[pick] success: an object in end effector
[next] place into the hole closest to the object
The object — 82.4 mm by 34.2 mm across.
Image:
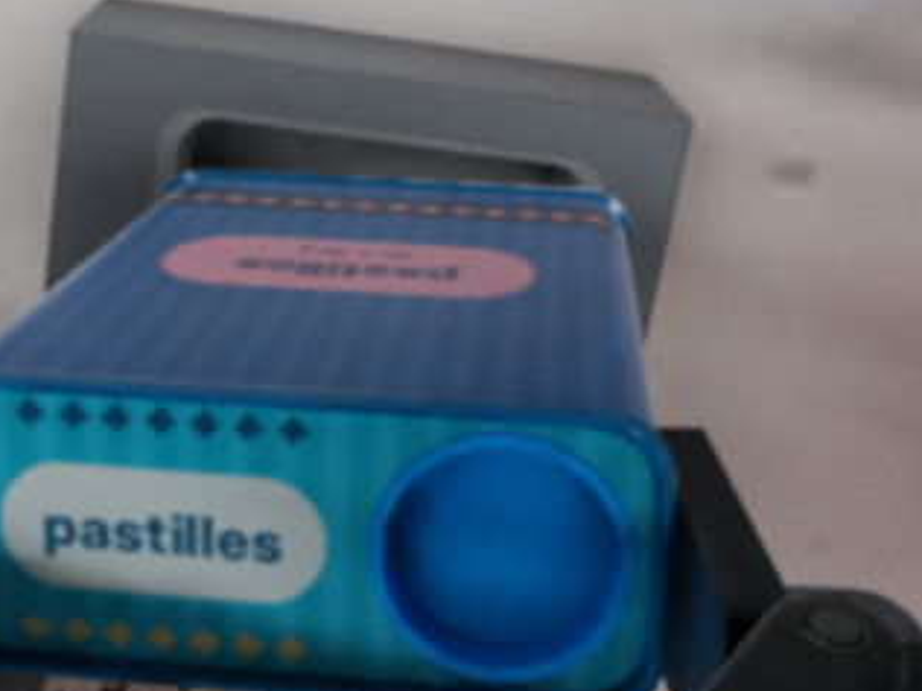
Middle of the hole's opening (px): (377, 224)
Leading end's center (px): (392, 271)
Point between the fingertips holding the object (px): (304, 449)
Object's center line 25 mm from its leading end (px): (370, 321)
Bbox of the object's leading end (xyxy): [163, 168, 628, 374]
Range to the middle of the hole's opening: 26.5 cm
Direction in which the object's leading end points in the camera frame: [0.08, -0.16, 0.98]
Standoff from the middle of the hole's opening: 39.8 mm
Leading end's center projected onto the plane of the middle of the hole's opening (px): (385, 197)
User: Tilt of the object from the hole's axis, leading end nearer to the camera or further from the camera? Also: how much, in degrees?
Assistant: 5 degrees further
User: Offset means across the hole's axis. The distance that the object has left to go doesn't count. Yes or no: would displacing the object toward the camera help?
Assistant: No
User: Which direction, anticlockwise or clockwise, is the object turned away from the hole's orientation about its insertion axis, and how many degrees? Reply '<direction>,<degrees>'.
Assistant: anticlockwise,8
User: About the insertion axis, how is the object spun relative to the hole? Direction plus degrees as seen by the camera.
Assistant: CCW 8°
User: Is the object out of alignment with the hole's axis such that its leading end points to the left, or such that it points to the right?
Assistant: Right
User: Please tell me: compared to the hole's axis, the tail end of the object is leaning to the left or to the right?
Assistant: Left
